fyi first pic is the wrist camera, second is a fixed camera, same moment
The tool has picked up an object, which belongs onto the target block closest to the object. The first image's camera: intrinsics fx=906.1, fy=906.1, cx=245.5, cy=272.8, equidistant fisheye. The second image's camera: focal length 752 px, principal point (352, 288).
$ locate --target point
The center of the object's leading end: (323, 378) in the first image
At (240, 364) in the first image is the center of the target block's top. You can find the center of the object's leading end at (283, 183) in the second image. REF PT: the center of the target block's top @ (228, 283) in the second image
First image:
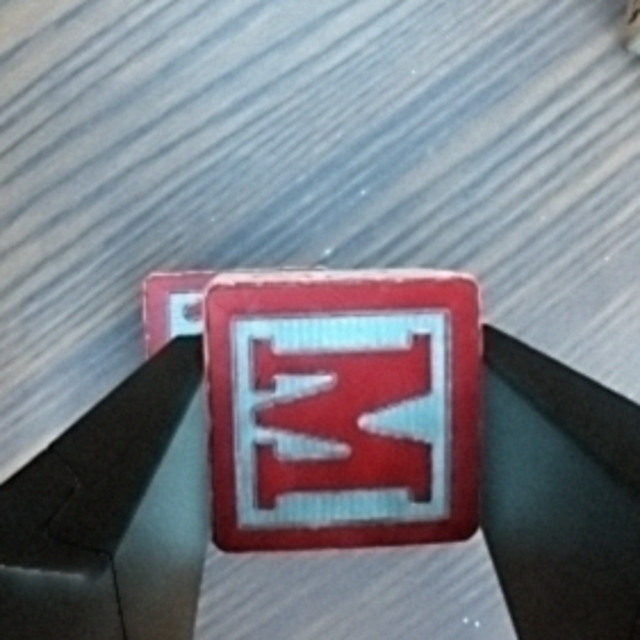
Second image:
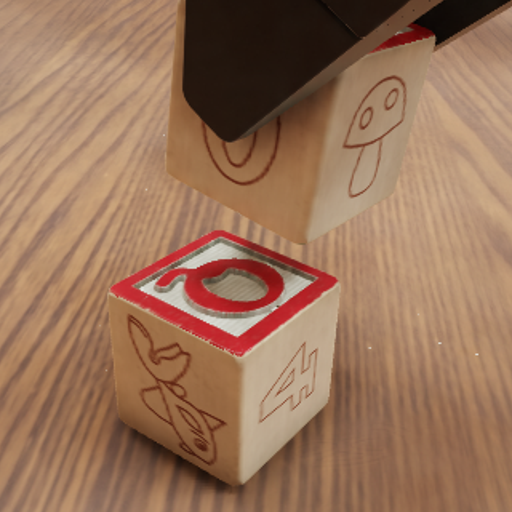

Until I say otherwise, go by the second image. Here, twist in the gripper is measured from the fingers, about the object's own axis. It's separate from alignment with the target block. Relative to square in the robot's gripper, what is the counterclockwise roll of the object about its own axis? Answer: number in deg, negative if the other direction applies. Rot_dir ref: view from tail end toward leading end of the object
-0.2
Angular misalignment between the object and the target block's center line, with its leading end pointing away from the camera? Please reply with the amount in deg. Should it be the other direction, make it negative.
2.3
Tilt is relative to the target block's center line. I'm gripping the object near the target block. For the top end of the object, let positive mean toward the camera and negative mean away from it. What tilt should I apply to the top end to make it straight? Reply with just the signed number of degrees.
-2.3
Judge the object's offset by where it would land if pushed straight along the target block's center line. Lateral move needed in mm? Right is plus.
-9.2 mm
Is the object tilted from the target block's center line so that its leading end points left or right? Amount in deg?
left, 6.3 deg
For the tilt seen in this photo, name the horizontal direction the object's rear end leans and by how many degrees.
Right, 6.3°
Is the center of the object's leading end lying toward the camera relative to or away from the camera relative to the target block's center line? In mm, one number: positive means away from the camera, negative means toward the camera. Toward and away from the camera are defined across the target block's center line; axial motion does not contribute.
8.5
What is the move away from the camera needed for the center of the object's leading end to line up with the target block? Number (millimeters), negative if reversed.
-8.5
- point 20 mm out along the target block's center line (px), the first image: (233, 367)
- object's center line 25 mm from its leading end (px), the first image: (342, 410)
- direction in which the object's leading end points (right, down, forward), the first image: [0.00, -0.03, 1.00]
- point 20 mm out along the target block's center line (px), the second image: (229, 180)
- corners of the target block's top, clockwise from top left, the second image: (101, 288), (218, 225), (345, 278), (241, 358)
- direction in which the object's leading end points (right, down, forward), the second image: [-0.21, 0.81, 0.55]
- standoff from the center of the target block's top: 15.9 mm
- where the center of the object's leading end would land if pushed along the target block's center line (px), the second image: (279, 260)
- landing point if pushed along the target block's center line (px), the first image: (319, 375)
